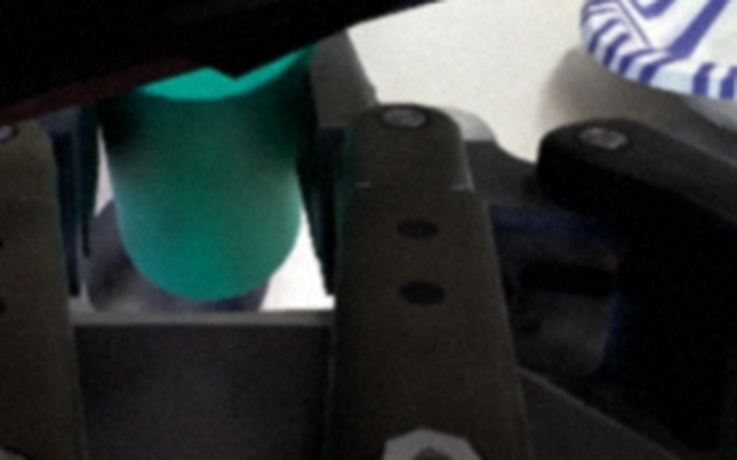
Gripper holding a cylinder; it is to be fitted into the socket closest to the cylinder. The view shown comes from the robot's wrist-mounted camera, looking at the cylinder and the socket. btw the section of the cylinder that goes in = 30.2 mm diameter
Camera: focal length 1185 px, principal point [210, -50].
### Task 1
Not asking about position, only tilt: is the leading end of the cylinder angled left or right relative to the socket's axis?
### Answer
Right

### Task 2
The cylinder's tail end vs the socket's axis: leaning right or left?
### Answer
Left

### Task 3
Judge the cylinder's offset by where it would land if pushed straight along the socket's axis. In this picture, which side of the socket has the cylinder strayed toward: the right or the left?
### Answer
It has strayed toward the right.

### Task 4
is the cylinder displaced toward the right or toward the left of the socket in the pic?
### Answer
toward the right

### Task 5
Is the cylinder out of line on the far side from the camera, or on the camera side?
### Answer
On the far side from the camera, 2.8 mm.

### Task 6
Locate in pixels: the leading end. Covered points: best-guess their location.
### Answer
[210, 213]

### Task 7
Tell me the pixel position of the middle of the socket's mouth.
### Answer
[177, 260]

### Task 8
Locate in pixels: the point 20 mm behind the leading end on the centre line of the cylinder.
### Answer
[205, 154]

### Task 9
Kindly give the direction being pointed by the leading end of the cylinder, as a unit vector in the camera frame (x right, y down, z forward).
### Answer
[0.03, 0.62, 0.78]

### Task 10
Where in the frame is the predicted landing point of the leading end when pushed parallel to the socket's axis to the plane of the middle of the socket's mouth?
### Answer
[204, 249]
